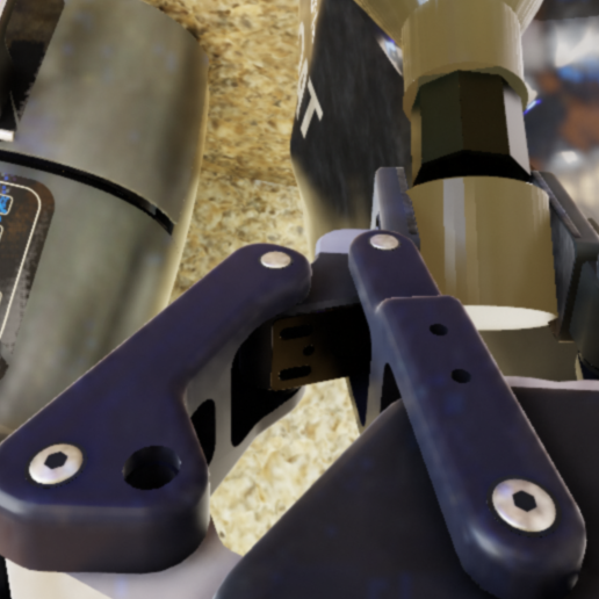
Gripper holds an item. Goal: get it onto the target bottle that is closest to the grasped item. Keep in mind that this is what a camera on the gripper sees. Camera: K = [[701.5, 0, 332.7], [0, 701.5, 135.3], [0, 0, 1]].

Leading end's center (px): (472, 199)
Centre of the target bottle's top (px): (470, 182)
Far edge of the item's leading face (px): (474, 220)
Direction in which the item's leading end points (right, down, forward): [0.04, -0.92, 0.39]
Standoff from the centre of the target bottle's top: 6.6 mm
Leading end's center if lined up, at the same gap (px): (472, 207)
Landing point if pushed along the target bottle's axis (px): (470, 174)
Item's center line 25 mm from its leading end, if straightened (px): (480, 309)
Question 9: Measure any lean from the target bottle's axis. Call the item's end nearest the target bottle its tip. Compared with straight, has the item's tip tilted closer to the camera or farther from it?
Closer to the camera.
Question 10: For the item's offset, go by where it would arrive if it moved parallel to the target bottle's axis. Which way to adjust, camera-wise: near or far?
Far.
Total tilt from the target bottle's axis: 12°
